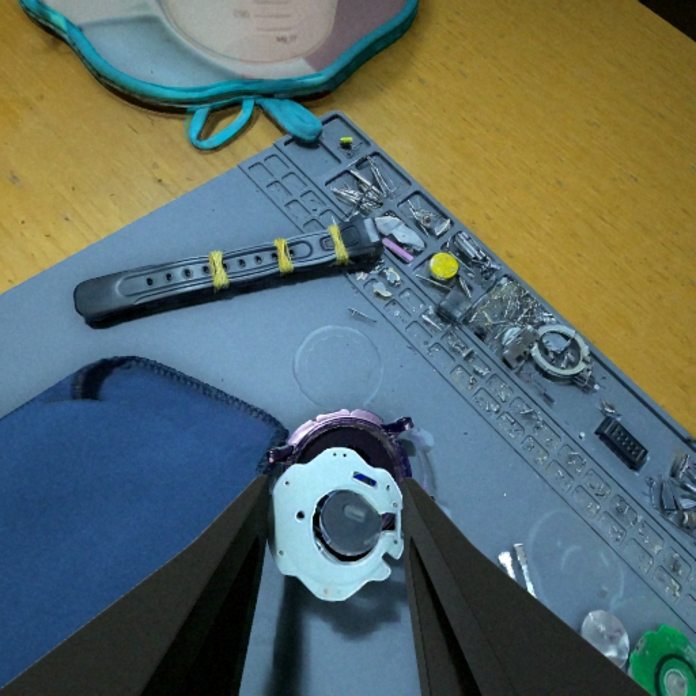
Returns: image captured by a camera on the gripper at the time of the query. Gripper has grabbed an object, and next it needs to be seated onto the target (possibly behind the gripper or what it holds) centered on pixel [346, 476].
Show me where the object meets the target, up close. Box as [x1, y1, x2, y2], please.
[170, 360, 440, 630]
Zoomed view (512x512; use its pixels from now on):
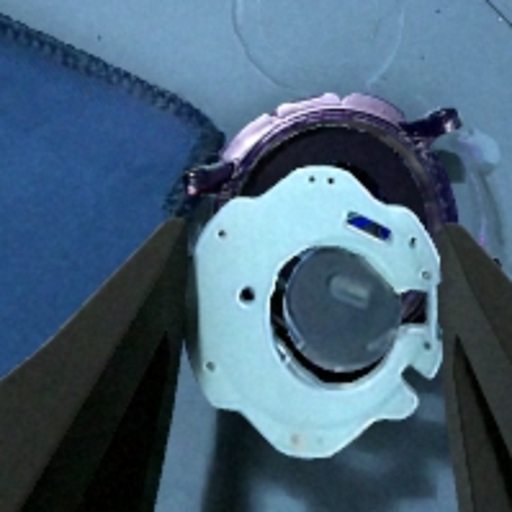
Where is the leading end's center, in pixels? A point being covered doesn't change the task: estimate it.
(314, 301)
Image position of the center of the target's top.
(333, 221)
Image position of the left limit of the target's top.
(238, 221)
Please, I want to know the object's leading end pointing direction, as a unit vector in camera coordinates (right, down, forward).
[0.01, 0.29, 0.96]
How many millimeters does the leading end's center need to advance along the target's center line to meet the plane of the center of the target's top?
Unclear when looking along the axis: about 25 to 41 mm. A side view would settle it.
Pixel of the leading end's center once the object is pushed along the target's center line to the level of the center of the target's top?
(295, 283)
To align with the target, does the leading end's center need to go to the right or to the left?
Right
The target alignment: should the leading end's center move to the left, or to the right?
Right
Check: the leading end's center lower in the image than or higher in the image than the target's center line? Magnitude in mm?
11.4 mm lower
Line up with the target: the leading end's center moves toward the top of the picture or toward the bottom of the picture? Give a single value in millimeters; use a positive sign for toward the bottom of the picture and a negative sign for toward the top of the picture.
-11.4
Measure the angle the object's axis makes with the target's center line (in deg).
9
